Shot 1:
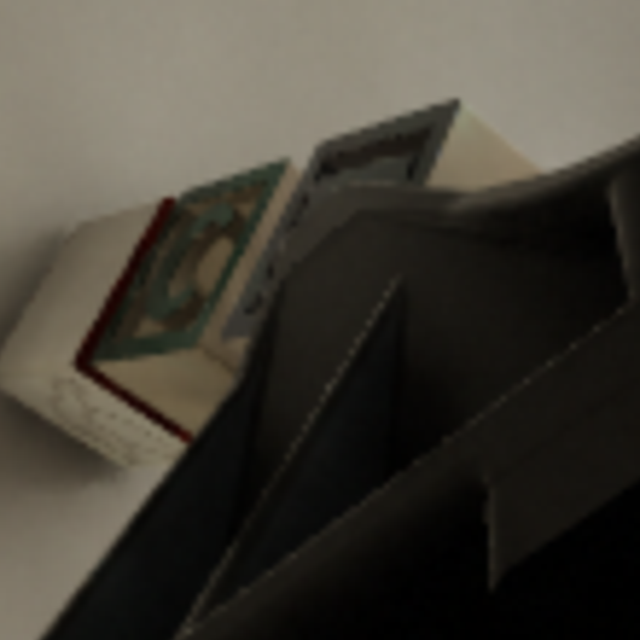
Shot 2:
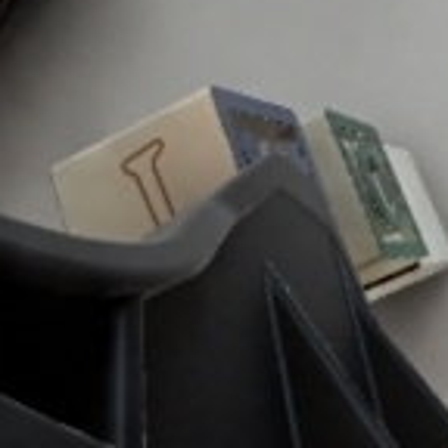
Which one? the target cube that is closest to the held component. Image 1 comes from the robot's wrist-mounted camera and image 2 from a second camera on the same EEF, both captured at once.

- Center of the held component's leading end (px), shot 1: (356, 301)
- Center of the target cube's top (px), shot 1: (325, 308)
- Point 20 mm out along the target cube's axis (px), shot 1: (416, 293)
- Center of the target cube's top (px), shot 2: (280, 215)
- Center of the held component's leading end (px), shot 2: (248, 225)
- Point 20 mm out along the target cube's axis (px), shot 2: (229, 211)
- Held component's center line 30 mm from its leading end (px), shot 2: (149, 221)
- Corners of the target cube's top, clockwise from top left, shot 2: (184, 174), (324, 105), (386, 258), (236, 321)
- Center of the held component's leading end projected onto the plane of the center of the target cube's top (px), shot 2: (273, 226)
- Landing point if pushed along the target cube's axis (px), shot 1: (311, 309)
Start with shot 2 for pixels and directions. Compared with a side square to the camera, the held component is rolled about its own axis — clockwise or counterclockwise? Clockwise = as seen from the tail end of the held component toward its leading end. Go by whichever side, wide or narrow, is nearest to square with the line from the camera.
Counterclockwise
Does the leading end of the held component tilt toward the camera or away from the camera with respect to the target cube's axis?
Toward
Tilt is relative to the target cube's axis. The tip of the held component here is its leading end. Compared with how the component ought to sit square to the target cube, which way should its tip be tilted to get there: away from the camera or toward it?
Away from the camera
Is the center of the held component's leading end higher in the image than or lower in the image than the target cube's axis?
Lower
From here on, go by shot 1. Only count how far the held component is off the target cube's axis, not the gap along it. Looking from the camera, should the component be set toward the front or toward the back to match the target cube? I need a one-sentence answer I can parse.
It should be set toward the back.
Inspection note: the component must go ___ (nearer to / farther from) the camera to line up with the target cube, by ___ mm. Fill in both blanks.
Farther from, 2 mm
